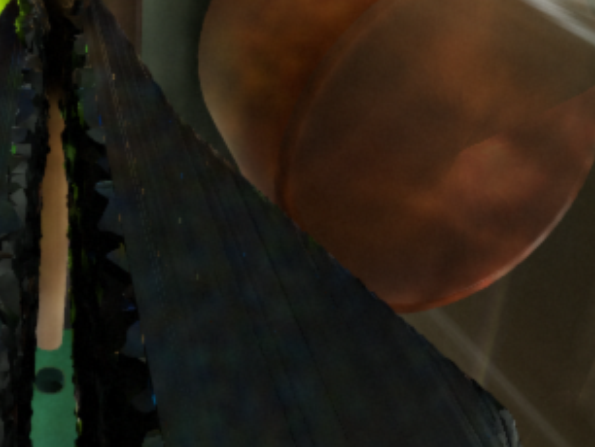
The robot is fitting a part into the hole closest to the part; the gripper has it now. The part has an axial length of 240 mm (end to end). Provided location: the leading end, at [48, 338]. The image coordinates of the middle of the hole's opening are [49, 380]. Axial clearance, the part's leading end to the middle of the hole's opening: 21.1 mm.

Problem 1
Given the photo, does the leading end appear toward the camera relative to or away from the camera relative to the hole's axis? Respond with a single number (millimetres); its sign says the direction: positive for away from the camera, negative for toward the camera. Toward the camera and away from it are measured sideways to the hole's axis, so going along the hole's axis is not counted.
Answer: 3.9
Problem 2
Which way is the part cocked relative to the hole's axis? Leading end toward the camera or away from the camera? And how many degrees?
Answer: 0 degrees
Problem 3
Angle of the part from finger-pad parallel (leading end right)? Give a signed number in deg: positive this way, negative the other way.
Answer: 0
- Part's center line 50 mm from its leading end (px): [51, 241]
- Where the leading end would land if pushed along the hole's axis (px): [48, 367]
